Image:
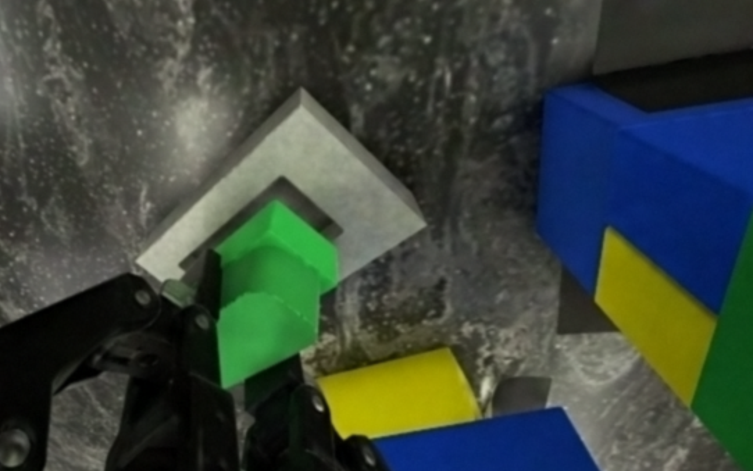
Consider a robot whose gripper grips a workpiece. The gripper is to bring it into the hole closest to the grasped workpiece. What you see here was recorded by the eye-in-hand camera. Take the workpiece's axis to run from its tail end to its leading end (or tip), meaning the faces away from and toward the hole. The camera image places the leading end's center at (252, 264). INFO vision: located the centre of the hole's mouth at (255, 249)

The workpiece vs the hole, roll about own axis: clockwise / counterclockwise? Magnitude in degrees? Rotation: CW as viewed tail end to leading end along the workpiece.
Counterclockwise, 2.3°

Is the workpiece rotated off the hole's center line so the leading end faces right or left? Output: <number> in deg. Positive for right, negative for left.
2.7

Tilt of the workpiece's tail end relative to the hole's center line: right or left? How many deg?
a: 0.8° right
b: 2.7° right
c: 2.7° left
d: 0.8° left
c

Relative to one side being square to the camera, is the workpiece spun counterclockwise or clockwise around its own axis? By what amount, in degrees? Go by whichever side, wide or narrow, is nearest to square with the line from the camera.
Clockwise, 30.1°

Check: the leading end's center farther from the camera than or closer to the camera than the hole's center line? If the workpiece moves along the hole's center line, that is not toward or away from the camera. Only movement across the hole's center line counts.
Farther

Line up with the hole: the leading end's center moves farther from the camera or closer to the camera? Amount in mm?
Closer, 2.2 mm

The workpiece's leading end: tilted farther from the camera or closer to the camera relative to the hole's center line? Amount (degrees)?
Closer, 5.2°

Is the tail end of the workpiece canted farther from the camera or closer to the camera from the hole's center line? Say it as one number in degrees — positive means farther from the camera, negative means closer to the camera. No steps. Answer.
5.2

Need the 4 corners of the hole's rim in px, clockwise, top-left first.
(176, 265), (282, 174), (345, 231), (233, 310)

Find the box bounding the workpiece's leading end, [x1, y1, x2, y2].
[180, 197, 338, 316]

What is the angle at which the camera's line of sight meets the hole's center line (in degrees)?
38.2°

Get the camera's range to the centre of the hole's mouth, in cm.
17.2 cm

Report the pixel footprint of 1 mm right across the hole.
2.4

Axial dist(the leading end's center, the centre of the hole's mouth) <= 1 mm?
No

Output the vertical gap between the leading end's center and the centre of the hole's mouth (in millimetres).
6.9 mm

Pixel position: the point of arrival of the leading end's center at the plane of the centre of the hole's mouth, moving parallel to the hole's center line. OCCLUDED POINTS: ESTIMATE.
(254, 253)
